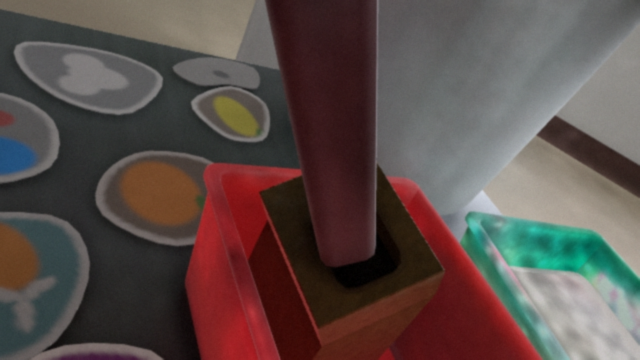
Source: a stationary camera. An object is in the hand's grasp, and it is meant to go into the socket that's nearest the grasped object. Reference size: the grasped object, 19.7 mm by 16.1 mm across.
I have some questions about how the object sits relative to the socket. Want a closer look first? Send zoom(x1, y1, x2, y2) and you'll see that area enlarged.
zoom(150, 20, 490, 360)
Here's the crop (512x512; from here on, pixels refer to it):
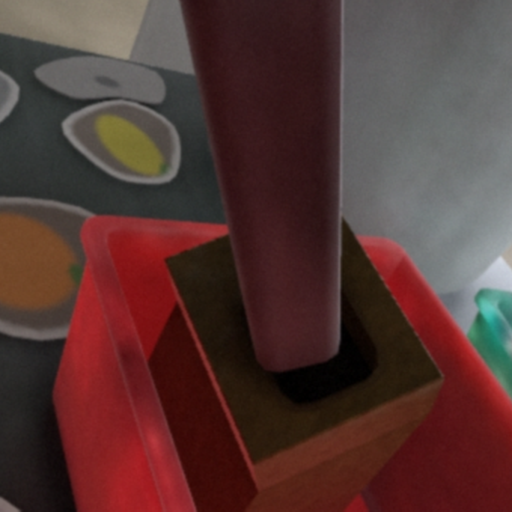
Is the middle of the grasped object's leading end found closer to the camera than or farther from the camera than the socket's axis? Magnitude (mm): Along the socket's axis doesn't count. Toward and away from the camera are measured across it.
farther, 3.2 mm
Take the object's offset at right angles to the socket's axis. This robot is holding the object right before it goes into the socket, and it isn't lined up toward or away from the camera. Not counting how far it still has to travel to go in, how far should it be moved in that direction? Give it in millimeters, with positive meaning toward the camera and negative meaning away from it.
+3.2 mm
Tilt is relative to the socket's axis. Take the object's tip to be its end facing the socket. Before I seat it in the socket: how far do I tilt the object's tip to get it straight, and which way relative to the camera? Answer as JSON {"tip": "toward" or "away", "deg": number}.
{"tip": "away", "deg": 2}
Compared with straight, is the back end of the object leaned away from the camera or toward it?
Away from the camera
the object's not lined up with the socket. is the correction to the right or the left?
to the right
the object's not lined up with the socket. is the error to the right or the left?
to the left
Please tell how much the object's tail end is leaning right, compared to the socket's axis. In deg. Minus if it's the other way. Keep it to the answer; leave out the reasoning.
-2
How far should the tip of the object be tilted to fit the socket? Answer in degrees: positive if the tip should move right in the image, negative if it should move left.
-2°
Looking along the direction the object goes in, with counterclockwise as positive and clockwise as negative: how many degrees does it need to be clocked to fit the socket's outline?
11°
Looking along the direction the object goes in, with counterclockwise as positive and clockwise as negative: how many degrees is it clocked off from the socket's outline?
-11°
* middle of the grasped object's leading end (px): (290, 321)
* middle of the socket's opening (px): (312, 337)
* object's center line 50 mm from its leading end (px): (271, 146)
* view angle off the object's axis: 28°
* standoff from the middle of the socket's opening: 0.5 mm
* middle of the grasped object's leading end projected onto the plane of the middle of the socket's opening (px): (290, 322)
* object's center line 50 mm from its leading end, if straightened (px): (283, 153)
